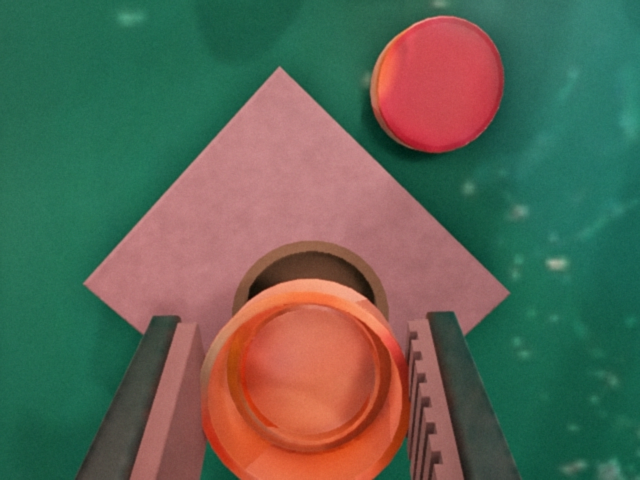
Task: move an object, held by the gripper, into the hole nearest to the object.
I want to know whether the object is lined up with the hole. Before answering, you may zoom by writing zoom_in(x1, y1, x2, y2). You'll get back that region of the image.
zoom_in(90, 110, 460, 480)
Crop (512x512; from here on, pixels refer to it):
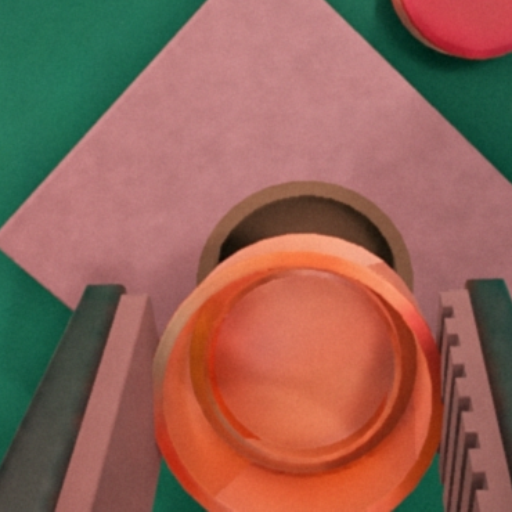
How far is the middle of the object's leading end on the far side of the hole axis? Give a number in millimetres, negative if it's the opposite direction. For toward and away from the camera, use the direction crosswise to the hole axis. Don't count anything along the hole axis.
-6
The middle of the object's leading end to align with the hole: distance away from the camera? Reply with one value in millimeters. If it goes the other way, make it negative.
+6
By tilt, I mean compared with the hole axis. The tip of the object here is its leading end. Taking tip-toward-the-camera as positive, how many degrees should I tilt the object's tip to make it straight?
8.8 degrees
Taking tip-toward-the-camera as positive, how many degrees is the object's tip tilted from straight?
-8.8 degrees
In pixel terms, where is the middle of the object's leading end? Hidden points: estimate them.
(303, 358)
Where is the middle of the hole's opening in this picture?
(304, 285)
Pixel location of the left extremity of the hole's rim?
(210, 280)
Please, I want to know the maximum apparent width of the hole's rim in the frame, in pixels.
187 px
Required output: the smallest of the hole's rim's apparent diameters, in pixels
176 px
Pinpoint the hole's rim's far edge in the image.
(300, 373)
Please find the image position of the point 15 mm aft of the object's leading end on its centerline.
(301, 397)
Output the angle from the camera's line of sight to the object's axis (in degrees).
16.0 deg
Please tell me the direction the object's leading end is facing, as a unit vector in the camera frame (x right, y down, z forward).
[0.00, -0.06, 1.00]
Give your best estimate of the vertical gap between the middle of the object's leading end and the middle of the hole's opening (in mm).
42 mm
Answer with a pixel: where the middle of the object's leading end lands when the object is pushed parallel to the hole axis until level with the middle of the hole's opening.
(308, 257)
